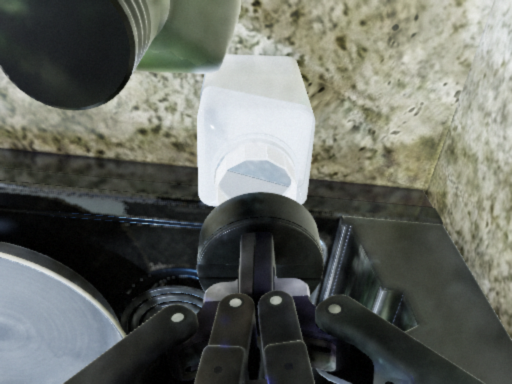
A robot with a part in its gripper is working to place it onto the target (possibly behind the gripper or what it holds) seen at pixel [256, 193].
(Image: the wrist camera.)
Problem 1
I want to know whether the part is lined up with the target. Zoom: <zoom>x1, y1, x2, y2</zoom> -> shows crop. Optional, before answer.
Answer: <zoom>160, 60, 440, 340</zoom>
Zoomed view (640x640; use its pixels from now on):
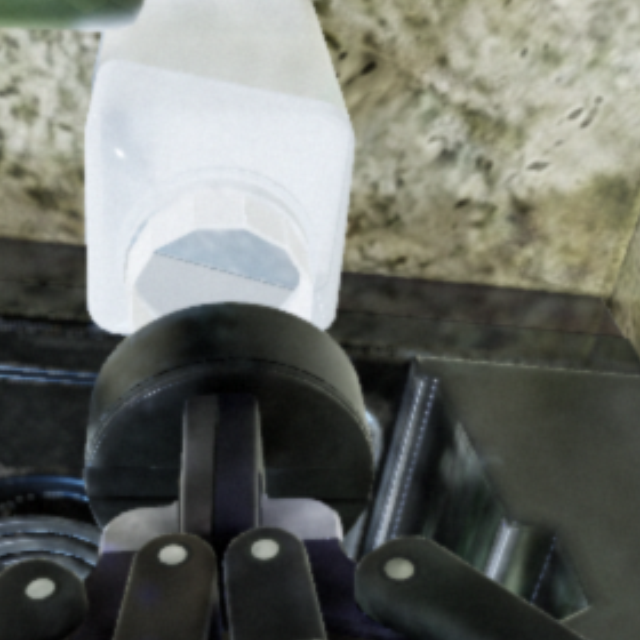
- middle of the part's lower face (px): [226, 410]
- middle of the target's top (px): [219, 306]
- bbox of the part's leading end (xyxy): [90, 299, 360, 507]
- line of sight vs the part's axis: 41°
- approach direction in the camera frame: [-0.03, -0.53, 0.85]
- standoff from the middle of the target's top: 63.4 mm
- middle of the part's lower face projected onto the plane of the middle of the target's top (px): [218, 257]
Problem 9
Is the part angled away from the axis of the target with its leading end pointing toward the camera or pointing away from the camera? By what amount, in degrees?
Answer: toward, 4°
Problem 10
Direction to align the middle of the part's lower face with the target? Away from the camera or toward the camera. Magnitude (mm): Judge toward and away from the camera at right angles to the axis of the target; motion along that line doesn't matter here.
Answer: away, 14.5 mm
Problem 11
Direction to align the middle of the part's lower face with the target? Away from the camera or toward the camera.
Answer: away
